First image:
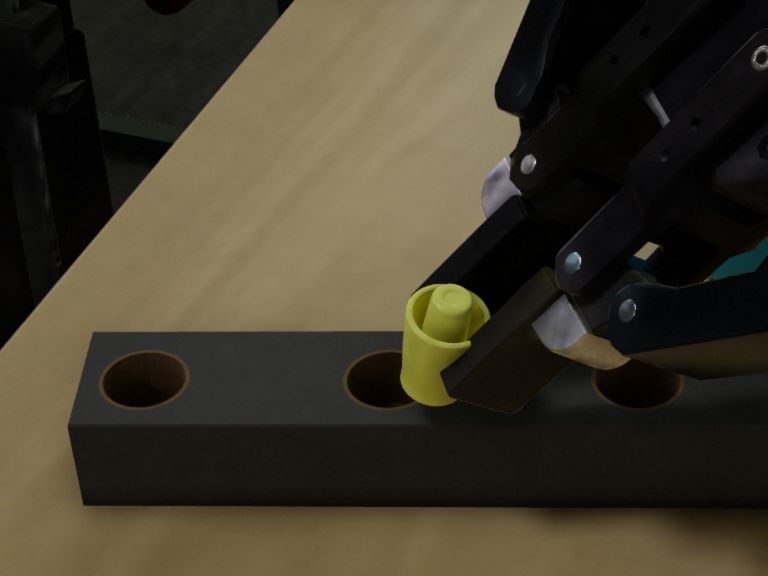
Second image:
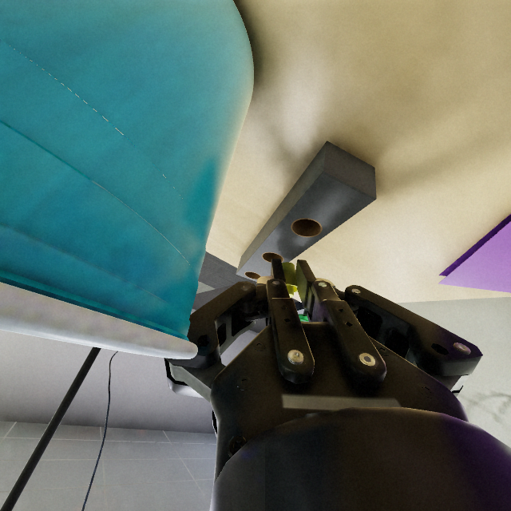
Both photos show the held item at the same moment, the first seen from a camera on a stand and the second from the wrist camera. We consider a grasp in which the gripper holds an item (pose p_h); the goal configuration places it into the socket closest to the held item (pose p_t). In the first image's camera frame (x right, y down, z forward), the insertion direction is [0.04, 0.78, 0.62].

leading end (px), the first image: (432, 380)
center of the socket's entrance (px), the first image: (388, 379)
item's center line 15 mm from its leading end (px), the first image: (443, 337)
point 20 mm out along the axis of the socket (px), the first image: (385, 312)
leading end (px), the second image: (286, 266)
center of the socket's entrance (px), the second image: (272, 258)
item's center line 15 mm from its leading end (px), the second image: (287, 281)
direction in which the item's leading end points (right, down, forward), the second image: [0.03, -0.82, 0.57]
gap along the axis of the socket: 9 mm
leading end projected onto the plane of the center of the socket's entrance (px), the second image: (287, 257)
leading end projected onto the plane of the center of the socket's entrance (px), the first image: (433, 410)
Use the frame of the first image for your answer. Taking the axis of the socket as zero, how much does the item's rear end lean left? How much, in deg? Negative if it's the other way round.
-10
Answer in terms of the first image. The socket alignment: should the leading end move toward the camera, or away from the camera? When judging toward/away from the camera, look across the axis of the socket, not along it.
away
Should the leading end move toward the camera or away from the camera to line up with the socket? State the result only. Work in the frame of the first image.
away
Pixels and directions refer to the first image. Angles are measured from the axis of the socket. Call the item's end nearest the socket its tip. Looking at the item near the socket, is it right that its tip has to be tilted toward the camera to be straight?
Yes
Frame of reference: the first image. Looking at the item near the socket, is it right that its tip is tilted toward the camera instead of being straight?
No
